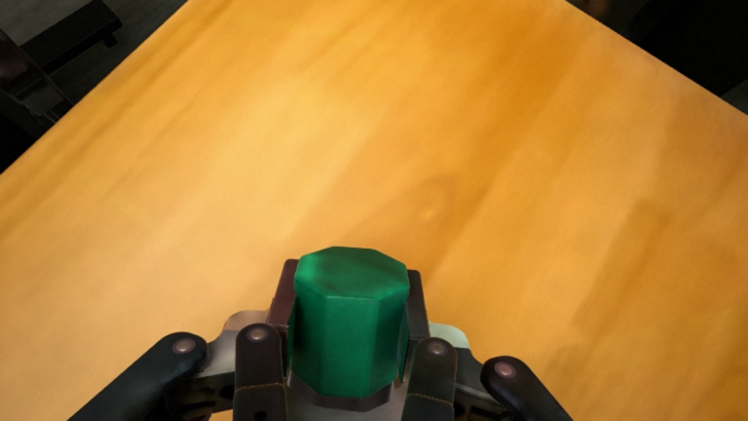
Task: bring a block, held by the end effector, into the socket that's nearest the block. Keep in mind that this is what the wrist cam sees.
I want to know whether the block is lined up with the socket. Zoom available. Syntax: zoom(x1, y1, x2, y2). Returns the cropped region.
zoom(230, 201, 450, 421)
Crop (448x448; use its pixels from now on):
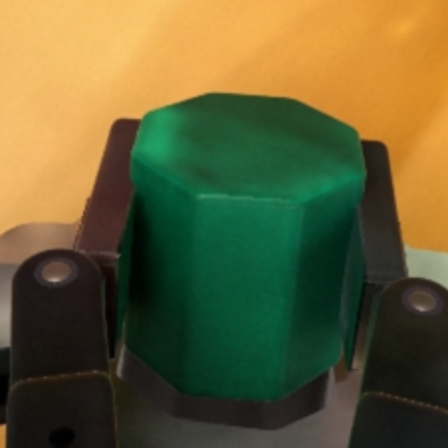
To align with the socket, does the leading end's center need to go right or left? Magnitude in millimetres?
0 mm
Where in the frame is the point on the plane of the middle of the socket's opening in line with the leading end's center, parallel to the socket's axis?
(228, 365)
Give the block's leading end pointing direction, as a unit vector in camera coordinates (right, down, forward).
[-0.09, 0.94, 0.34]
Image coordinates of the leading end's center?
(234, 327)
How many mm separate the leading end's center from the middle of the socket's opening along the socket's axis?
7 mm
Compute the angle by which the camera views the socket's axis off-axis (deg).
62.3°
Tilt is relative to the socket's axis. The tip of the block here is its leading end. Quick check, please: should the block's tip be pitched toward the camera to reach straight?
Yes
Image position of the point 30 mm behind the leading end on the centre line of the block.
(247, 179)
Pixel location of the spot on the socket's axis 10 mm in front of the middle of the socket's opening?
(236, 313)
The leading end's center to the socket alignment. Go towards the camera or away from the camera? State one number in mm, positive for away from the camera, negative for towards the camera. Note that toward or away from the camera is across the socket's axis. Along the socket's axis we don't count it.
0
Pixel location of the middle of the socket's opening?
(228, 365)
